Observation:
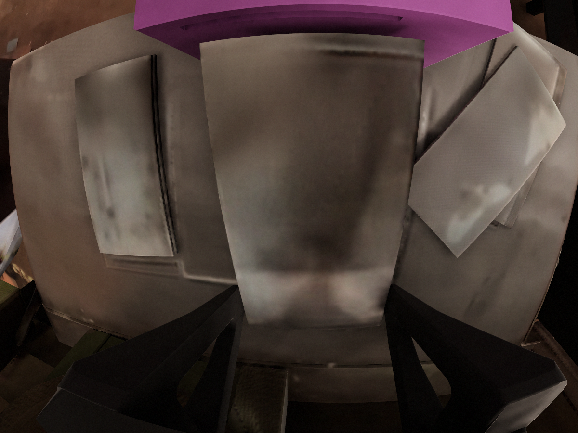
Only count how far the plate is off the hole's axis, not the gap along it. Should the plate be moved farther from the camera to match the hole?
Yes
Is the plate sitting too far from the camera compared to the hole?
No
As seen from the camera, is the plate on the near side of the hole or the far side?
near
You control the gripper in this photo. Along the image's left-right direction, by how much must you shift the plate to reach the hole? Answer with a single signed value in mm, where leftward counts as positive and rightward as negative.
+6.1 mm
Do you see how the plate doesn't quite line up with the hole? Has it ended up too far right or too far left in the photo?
It's ended up too far right.
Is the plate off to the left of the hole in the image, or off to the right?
It's off to the right.
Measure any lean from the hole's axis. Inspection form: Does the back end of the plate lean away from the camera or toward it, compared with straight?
The back end leans 13° away from the camera.
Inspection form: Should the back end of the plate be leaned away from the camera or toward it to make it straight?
The back end should be leaned 13° toward the camera.
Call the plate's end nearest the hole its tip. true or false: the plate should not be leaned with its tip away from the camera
false
